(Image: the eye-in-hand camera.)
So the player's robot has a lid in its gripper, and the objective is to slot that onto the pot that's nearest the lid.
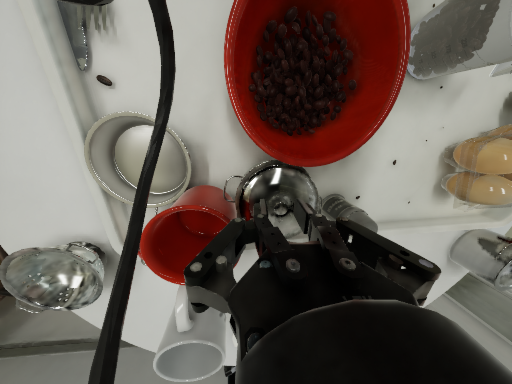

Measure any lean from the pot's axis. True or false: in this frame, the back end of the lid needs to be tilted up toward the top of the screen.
False

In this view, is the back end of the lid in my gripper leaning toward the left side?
Yes

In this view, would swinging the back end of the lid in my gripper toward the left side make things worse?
Yes

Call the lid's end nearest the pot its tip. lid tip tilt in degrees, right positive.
6

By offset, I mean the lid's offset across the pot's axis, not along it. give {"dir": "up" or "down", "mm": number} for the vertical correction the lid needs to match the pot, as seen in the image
{"dir": "up", "mm": 2}

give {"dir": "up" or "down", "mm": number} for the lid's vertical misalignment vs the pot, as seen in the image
{"dir": "down", "mm": 2}

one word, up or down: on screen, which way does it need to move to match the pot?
up
